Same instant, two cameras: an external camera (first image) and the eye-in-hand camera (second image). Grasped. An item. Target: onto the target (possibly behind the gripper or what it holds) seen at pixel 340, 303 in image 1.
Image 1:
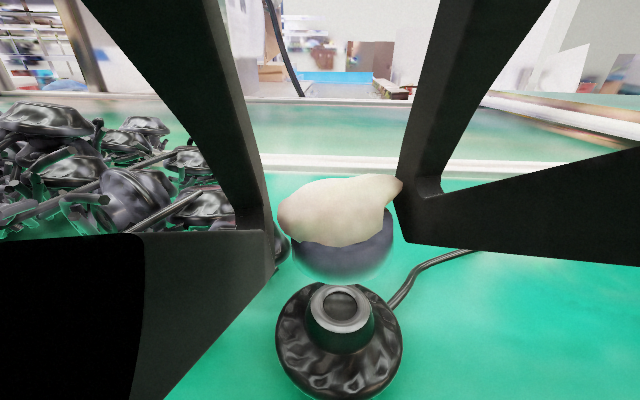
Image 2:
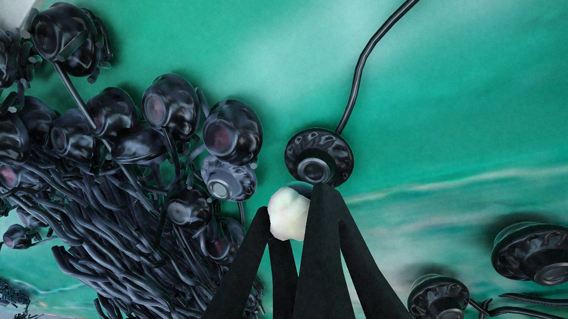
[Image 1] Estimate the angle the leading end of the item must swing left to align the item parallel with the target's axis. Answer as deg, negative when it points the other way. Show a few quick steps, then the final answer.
Leading end at (341, 248)
10 mm back along its center line: (340, 213)
If it were straight, that would be at (344, 214)
The difference has a component of 4.2 px left
At about 4.32 px/mm, that's 4.2 / 4.32 = 1.0 mm
Its tail end leans asin(1.0 / 10) = 6° that way, so its leading end points right
Answer: 6
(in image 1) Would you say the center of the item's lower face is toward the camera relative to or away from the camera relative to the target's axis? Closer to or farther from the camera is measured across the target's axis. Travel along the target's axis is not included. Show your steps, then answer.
Image 1: leading end at (341, 248), target at (340, 303)
Image 2: leading end at (303, 203), target at (313, 172)
Let g be the gap along the axis, d the offset away from image 1's camera, and s the offset to the right in image 1
s ≈ -0.9 mm
In image 1 it looks 12.8 mm out along the axis: 0.62 g + 0.78 d + 0.01 s = 12.8
In image 2 it looks 15.2 mm out along the axis: 0.59 g - 0.65 d - 0.48 s = 15.2
Solving: g = 23.0 mm, d = -1.9 mm
Answer: toward
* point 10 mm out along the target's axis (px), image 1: (342, 280)
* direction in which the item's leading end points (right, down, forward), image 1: [0.07, 0.90, 0.44]
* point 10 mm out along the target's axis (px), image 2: (309, 183)
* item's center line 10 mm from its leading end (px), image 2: (295, 217)
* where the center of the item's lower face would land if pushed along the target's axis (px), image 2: (313, 175)
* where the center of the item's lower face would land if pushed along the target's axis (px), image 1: (336, 308)
